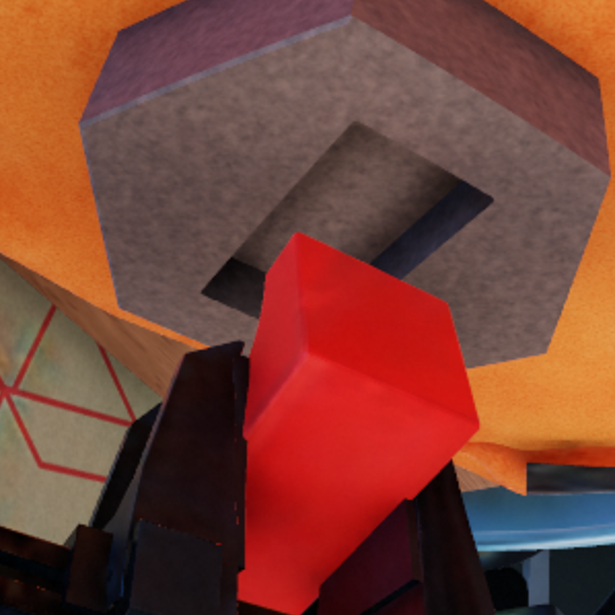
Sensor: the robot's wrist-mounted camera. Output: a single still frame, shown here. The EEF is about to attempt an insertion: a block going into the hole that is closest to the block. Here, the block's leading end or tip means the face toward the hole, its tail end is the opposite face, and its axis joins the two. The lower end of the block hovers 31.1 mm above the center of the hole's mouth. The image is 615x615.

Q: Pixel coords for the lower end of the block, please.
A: (283, 387)

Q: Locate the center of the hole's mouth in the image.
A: (335, 248)

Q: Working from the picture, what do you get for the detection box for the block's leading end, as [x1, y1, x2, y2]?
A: [137, 227, 450, 511]

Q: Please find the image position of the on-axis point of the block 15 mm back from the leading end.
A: (286, 450)

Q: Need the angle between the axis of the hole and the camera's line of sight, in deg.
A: 49

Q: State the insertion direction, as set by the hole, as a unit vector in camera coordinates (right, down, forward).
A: [0.09, -0.85, 0.51]

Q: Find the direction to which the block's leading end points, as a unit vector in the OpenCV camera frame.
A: [-0.09, -0.70, 0.71]

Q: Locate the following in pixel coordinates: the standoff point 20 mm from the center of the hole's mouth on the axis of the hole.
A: (323, 333)

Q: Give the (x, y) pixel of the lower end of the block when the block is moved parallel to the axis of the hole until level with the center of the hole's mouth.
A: (305, 251)

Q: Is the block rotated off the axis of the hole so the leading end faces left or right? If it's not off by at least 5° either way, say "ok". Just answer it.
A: Left

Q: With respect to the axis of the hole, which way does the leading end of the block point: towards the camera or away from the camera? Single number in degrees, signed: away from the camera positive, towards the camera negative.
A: 16

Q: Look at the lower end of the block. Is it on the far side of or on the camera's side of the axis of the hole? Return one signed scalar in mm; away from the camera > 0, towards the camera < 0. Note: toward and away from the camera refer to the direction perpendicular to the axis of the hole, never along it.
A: 2.1

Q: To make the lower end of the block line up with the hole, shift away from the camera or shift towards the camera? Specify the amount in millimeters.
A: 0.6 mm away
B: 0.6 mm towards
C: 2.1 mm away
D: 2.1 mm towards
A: D

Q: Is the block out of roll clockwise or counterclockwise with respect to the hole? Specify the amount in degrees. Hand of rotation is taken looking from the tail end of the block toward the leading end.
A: 1° counterclockwise
